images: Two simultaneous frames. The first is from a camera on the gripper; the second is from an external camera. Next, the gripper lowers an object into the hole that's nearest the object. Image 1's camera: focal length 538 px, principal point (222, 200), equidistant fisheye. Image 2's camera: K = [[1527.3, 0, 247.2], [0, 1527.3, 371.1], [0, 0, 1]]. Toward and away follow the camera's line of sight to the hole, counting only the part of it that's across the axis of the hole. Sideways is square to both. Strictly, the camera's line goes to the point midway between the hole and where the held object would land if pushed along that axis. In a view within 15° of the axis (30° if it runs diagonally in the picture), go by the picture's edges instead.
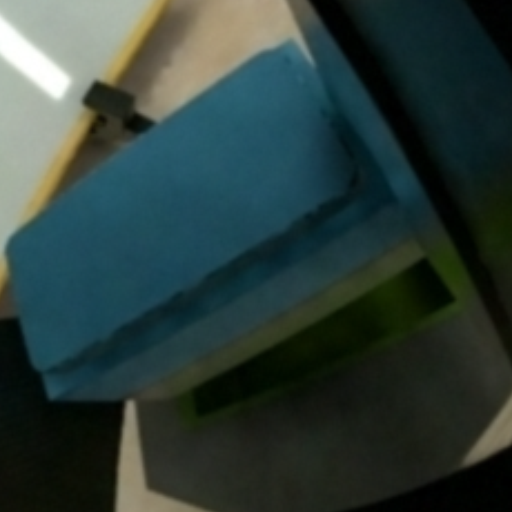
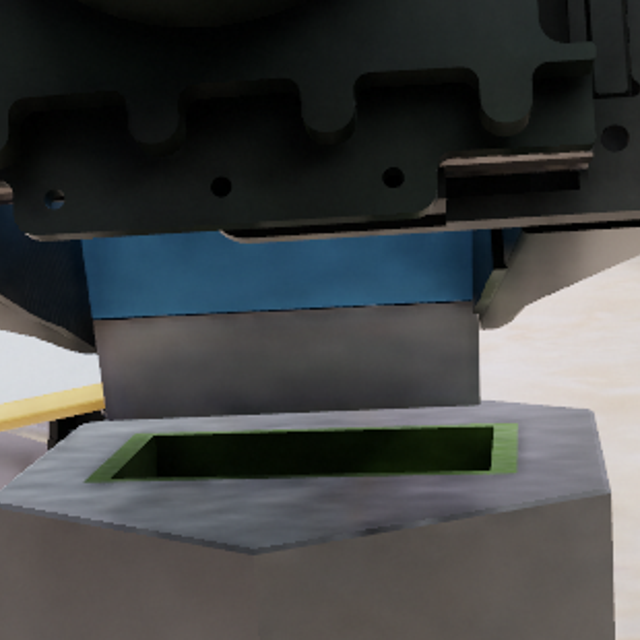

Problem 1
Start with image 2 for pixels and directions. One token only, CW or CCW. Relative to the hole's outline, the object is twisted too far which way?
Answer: CCW
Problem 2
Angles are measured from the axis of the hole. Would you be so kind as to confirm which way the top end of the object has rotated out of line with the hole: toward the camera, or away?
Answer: Toward
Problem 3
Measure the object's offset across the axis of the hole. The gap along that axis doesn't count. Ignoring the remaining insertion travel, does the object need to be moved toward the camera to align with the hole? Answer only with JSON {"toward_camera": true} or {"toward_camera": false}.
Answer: {"toward_camera": true}
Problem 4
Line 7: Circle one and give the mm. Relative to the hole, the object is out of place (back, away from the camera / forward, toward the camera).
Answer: Back, away from the camera, 5 mm
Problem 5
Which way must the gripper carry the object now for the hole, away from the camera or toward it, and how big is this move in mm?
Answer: Toward the camera, 5 mm.
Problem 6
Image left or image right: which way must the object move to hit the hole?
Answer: Image right
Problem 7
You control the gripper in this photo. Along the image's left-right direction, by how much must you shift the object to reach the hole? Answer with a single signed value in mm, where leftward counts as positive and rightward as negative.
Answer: -1 mm
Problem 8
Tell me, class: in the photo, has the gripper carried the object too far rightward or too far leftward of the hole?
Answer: It has carried it too far leftward.
